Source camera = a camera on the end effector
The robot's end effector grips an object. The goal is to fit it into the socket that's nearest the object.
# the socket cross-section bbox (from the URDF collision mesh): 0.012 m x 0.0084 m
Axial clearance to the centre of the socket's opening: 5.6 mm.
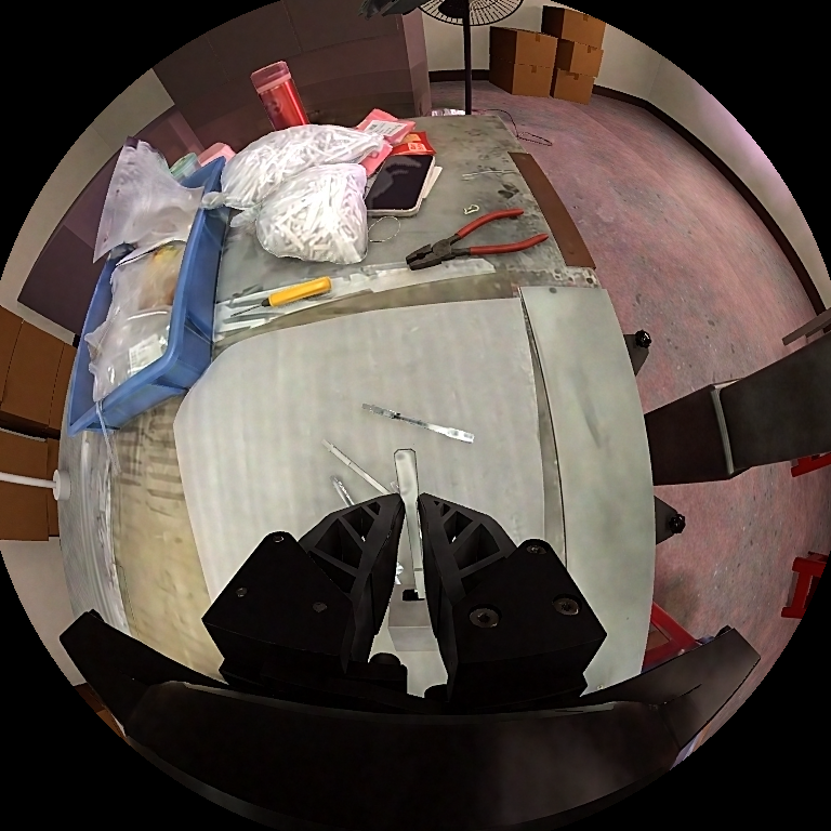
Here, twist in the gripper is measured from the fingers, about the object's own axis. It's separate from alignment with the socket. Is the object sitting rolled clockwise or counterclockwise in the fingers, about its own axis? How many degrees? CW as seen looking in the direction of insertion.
Can't tell exactly from this view: somewhere between 3 deg clockwise and 26 deg counterclockwise. I'd look again from closer, or from another side.
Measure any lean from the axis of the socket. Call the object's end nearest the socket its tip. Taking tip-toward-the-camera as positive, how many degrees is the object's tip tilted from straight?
-6 degrees
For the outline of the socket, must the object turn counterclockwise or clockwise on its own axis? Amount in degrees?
Hard to tell from this view: somewhere between 24 deg clockwise and 5 deg counterclockwise. I'd look again from closer, or from another side.
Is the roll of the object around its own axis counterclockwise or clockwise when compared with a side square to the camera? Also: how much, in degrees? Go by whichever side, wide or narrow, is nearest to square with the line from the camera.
Can't tell exactly from this view: probably between 21 deg clockwise and 8 deg counterclockwise. I'd look again from closer, or from another side.
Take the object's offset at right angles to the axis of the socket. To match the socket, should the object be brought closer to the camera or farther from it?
Farther
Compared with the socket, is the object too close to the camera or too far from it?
Too close
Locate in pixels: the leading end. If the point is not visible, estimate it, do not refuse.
[421, 596]
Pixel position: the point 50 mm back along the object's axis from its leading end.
[415, 546]
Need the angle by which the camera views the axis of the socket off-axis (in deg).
35 deg
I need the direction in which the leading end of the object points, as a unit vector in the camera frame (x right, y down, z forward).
[0.07, 0.89, 0.46]
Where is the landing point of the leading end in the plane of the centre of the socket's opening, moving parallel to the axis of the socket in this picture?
[422, 601]
